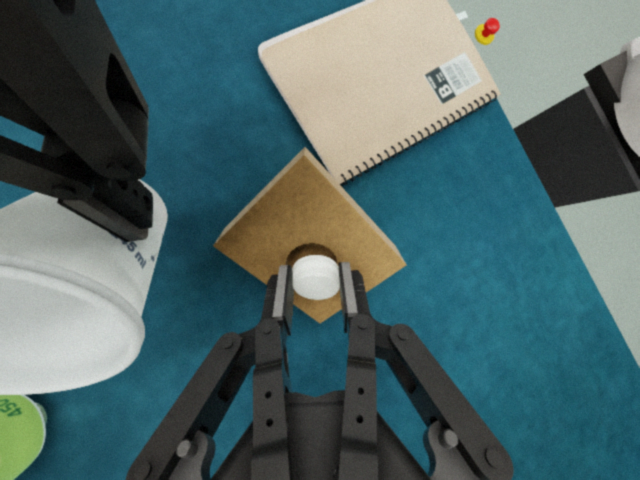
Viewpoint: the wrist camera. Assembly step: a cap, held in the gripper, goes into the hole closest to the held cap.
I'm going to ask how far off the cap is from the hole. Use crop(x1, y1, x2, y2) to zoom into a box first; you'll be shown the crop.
crop(260, 200, 360, 300)
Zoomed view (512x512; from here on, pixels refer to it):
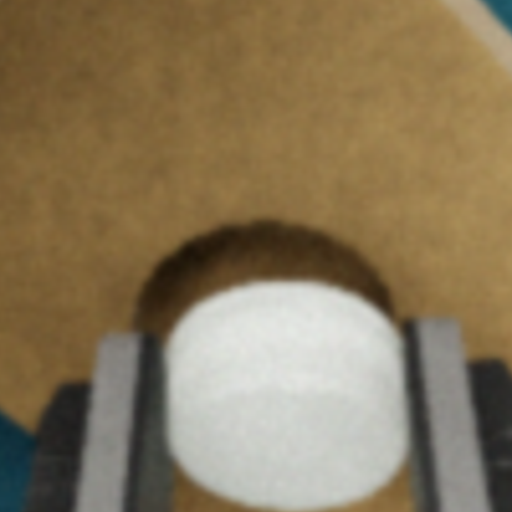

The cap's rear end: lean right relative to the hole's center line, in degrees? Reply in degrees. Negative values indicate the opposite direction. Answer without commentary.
-0.7
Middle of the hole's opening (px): [264, 335]
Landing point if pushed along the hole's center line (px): [283, 330]
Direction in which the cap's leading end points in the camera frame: [-0.02, -0.71, 0.71]
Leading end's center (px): [284, 354]

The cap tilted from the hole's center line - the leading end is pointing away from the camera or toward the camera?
Toward

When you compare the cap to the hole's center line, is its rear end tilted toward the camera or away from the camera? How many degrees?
Away, 15.1°
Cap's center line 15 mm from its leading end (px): [286, 451]

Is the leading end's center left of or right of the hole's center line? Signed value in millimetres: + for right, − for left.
2.7

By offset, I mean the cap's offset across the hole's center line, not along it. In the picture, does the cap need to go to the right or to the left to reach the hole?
It needs to go to the left.
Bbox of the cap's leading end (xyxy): [166, 276, 402, 423]
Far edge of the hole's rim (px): [267, 438]
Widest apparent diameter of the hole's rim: 265 px
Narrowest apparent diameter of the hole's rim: 214 px
